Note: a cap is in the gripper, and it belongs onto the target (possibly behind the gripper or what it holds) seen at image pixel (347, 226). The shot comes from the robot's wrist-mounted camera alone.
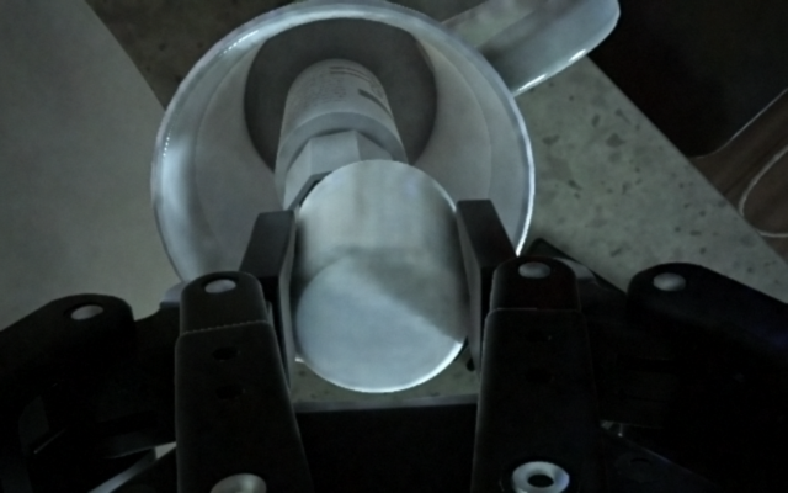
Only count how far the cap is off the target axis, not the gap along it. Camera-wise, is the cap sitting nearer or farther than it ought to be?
nearer
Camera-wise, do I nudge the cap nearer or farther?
farther
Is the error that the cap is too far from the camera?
No
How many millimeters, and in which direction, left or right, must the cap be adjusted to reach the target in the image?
6.3 mm, left
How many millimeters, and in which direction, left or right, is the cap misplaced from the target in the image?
6.3 mm, right
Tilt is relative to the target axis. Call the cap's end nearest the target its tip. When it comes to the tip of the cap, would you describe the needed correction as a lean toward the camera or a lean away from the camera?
Away
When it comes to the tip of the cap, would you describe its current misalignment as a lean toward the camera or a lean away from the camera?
Toward
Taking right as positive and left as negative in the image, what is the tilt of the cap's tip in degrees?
4.4°
